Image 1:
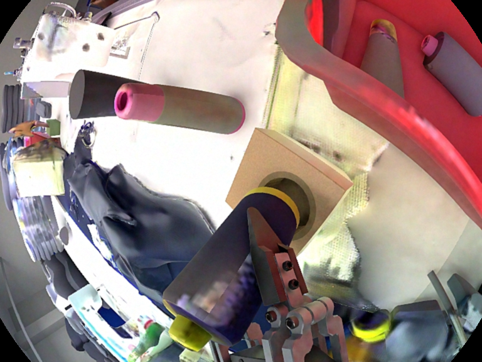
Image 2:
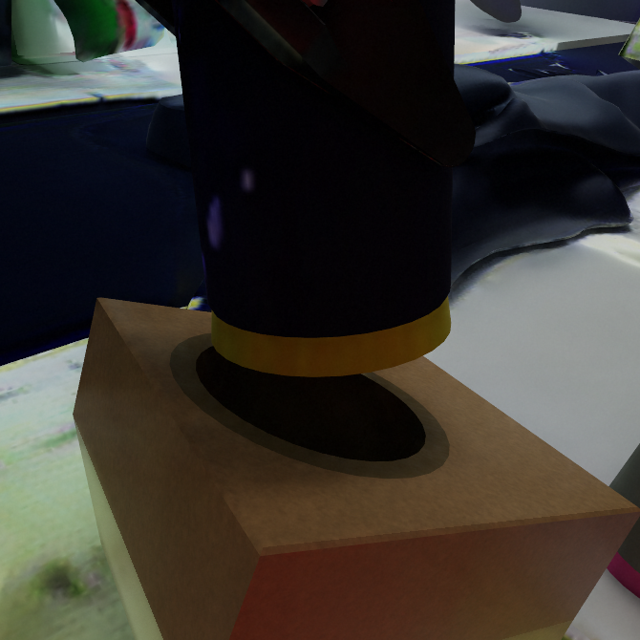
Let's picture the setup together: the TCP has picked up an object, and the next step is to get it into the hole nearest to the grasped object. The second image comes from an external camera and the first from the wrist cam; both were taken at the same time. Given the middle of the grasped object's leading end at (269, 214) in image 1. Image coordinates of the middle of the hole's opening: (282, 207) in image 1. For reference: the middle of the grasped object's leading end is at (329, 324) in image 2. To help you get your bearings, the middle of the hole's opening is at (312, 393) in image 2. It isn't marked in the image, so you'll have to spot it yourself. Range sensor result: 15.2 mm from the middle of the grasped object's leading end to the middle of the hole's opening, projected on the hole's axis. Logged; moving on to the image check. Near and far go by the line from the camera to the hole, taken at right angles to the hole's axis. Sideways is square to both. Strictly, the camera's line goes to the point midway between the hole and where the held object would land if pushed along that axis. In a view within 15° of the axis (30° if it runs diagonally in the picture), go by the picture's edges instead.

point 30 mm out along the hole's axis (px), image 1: (262, 215)
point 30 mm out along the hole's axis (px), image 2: (358, 269)
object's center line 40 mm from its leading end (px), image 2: (319, 137)
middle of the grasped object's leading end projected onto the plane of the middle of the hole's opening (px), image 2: (308, 383)
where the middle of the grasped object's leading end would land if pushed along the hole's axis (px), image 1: (278, 210)
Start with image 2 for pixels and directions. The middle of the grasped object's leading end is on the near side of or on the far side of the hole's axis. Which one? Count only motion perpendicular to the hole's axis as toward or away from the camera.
far side
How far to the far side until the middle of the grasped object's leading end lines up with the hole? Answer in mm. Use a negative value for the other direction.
-5.2
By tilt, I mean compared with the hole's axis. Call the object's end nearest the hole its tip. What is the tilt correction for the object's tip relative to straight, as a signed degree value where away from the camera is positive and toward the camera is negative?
-8°
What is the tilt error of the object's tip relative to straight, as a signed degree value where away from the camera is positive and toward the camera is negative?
+8°
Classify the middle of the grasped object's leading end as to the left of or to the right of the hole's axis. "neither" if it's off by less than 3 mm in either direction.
neither
